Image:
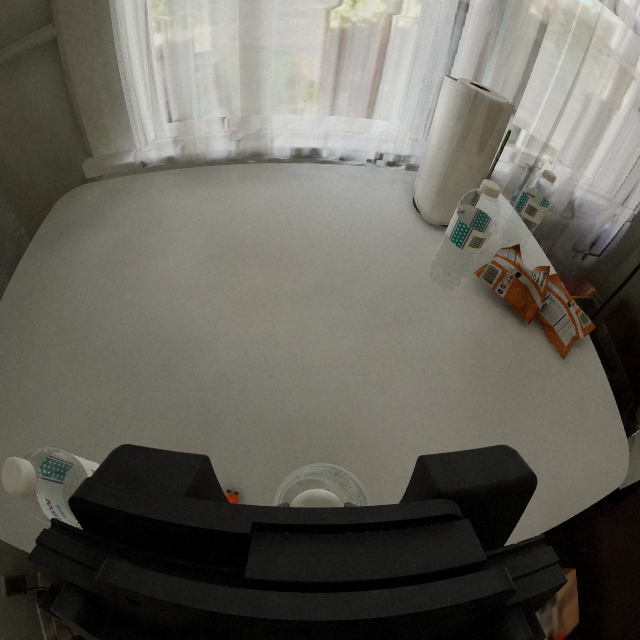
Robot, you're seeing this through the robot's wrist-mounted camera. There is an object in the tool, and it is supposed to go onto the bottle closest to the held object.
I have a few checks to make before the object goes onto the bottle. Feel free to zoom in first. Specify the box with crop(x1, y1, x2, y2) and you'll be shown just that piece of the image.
crop(260, 480, 370, 590)
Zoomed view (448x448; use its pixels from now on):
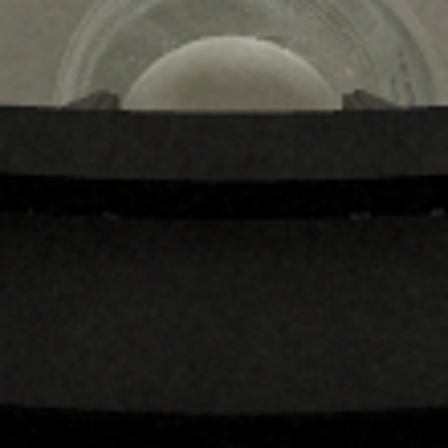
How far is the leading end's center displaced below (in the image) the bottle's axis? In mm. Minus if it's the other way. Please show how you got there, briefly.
Leading end at (231, 143), bottle at (284, 121)
Gap along the axis ≈ 4.5 mm
Pushed straight on, it lands at (228, 142)
Its miss has a component of 21.1 px down in the image
Scale that way ≈ 7.4 px/mm
Offset = 21.1 / 7.4 = 2.9 mm
Final answer: 2.9
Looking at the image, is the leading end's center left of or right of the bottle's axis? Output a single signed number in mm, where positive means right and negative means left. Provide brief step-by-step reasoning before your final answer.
Leading end at (231, 143), bottle at (284, 121)
Gap along the axis ≈ 4.5 mm
Pushed straight on, it lands at (228, 142)
Its miss has a component of 55.3 px left
Scale that way ≈ 7.85 px/mm
Offset = 55.3 / 7.85 = 7.0 mm
Final answer: -7.0
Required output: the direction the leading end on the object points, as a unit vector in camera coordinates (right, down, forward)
[-0.01, 0.47, 0.88]
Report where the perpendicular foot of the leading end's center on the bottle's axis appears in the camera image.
(288, 121)
